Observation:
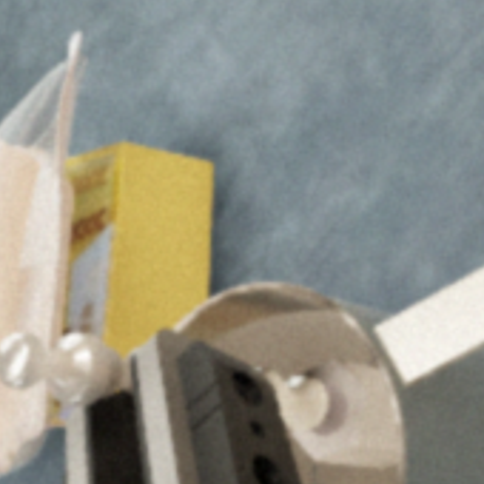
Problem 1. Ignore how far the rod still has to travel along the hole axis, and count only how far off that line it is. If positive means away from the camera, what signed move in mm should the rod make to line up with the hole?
+4.1 mm
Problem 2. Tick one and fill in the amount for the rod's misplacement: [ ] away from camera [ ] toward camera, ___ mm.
Toward camera, 4.1 mm
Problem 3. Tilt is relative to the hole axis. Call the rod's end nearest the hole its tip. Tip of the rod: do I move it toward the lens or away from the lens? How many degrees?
Toward the lens, 1.7°
